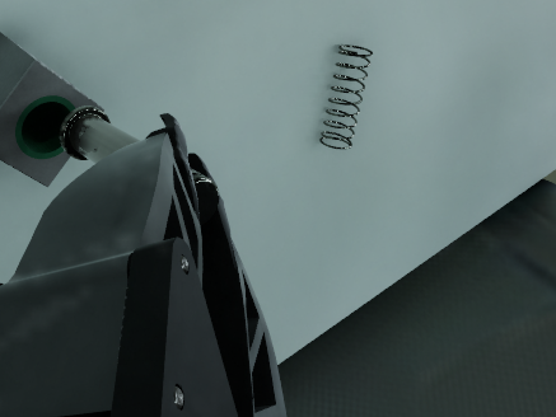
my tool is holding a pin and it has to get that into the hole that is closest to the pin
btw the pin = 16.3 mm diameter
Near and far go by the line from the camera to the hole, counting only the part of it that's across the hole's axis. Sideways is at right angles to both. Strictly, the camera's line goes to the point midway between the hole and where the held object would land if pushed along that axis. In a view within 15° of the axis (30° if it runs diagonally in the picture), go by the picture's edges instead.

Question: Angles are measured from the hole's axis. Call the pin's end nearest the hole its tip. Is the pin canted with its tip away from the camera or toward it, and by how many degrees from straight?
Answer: Tip away from the camera, 6°
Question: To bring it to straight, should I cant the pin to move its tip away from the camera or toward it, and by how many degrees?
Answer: Tip toward the camera, 6°
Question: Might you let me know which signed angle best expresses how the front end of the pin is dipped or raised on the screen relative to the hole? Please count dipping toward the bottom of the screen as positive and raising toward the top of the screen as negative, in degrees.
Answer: +5°
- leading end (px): [83, 131]
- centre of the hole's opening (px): [47, 127]
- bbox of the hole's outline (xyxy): [21, 101, 73, 153]
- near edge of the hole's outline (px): [30, 111]
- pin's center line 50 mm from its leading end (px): [177, 190]
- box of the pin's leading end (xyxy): [58, 105, 108, 157]
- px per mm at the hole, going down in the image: 3.2
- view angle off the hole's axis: 33°
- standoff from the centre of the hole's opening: 15.6 mm
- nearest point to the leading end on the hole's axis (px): [68, 147]
